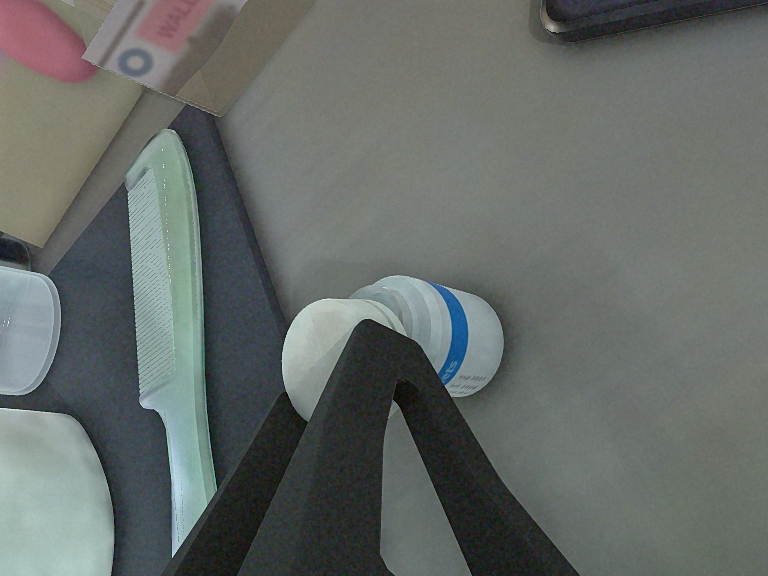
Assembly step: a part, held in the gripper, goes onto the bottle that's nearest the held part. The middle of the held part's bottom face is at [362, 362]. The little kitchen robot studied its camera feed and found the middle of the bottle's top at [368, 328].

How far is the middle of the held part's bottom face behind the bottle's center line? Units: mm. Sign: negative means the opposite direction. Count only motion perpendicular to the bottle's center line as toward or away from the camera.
-8.2
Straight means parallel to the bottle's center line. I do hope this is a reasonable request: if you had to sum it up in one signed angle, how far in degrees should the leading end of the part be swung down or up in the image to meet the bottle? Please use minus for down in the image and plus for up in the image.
-5.9°
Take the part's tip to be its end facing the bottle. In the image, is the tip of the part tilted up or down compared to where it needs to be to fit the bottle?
up
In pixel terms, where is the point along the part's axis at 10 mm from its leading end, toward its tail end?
[330, 363]
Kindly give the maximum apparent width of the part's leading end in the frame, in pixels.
126 px
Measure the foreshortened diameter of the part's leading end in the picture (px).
93 px
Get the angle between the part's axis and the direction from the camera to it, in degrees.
42.4°
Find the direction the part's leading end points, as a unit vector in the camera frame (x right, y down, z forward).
[0.65, 0.06, 0.76]
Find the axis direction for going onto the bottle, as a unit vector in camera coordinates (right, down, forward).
[0.65, 0.16, 0.75]
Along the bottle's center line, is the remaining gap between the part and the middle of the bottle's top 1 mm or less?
No
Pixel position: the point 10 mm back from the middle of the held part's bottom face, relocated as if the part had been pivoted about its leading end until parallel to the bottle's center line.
[330, 358]
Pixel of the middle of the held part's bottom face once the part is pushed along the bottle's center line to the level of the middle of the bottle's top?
[389, 365]
